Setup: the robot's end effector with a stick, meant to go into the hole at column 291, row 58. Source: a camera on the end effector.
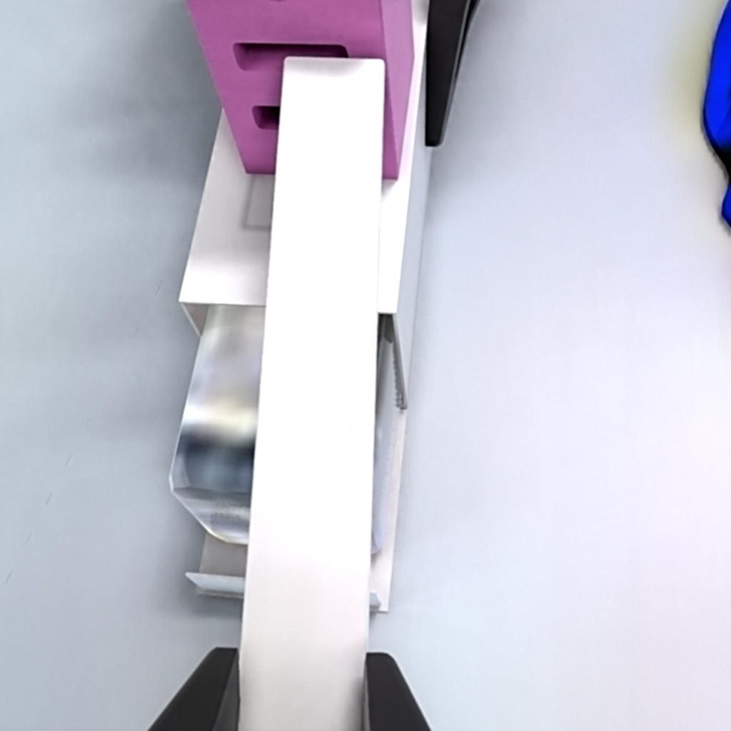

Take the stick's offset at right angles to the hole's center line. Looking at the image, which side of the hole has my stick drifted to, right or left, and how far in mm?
Right, 7 mm
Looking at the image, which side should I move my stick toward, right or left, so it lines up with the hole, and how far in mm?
Left, 7 mm
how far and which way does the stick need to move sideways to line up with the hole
7 mm left
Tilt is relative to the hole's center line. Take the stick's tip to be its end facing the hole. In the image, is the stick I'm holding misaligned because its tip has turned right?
No
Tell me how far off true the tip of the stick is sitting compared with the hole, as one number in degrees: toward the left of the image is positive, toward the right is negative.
6.3°
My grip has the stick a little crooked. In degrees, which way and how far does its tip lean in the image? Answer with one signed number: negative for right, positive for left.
6.3°
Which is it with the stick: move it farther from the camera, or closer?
Move it farther from the camera, 5 mm.
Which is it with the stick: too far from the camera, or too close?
Too close to the camera, 5 mm.
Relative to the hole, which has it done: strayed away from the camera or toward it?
toward
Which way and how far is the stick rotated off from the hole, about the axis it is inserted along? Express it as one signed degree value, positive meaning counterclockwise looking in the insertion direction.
-6.3°
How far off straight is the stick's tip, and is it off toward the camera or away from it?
4.4°, toward the camera
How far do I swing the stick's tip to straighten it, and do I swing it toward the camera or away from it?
4.4°, away from the camera
